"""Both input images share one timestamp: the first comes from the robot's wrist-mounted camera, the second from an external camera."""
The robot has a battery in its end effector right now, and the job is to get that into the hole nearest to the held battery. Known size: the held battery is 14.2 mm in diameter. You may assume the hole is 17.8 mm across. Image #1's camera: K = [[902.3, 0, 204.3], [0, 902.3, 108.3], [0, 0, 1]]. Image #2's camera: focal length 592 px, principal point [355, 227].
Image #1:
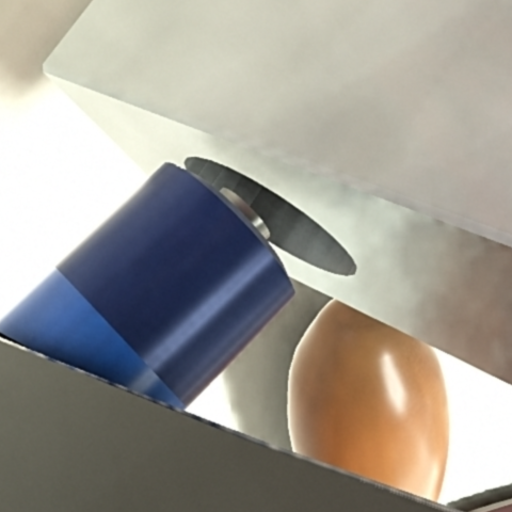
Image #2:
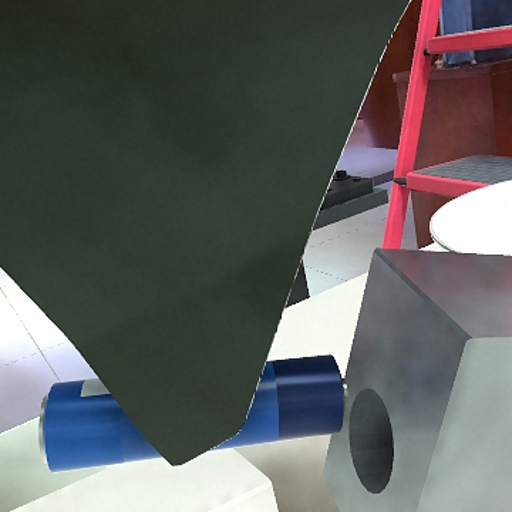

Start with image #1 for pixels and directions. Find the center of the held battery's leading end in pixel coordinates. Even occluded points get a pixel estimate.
[245, 212]
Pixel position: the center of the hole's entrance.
[268, 217]
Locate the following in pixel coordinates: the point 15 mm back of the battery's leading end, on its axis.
[102, 353]
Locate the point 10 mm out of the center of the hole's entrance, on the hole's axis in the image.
[204, 314]
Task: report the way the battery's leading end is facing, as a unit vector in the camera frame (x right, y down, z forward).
[0.71, -0.66, 0.24]
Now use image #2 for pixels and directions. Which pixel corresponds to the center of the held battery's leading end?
[344, 391]
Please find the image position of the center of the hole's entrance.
[369, 439]
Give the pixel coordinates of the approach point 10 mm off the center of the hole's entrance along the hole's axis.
[317, 444]
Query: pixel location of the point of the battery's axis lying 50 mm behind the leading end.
[49, 427]
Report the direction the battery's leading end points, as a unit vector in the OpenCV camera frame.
[0.96, -0.04, 0.26]
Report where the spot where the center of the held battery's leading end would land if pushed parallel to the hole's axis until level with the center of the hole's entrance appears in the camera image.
[357, 391]
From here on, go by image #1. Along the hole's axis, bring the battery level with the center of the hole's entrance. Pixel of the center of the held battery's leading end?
[264, 184]
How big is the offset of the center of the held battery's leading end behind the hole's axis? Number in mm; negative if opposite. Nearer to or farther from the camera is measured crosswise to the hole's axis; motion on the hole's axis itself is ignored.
-9.2
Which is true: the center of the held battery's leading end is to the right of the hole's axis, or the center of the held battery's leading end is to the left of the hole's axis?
left
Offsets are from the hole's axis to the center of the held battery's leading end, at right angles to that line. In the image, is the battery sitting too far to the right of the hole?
No
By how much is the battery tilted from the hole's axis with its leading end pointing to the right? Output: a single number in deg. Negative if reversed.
+12
